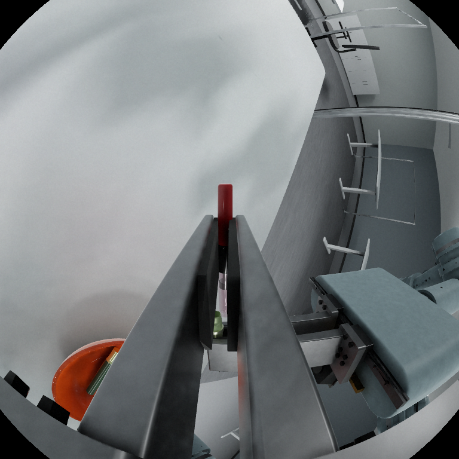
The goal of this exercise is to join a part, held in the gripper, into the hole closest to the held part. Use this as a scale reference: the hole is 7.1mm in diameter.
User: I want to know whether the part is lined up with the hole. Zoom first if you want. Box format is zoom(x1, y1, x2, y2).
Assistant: zoom(160, 260, 260, 360)
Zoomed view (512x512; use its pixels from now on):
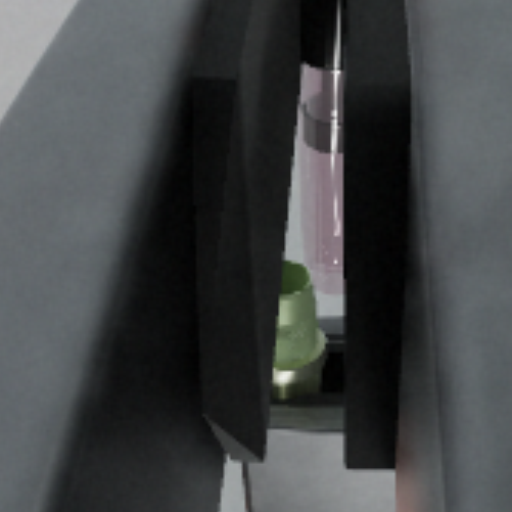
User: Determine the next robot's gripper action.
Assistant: Swing the part's tail end 5° away from the viewer, pivoting on its leading end. Move the part 6.5 mm to the left and 8.2 mm away from the viewer. Then slide it straight in.
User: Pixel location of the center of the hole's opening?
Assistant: x=278, y=277
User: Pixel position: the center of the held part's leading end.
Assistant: x=335, y=279
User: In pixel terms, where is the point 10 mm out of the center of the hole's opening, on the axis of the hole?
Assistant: x=276, y=209
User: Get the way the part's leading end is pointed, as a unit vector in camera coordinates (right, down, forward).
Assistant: [0.00, 0.95, 0.31]
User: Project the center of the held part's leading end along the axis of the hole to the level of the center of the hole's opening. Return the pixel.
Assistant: x=335, y=318
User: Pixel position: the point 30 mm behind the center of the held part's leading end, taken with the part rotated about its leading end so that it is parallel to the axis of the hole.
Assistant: x=335, y=34
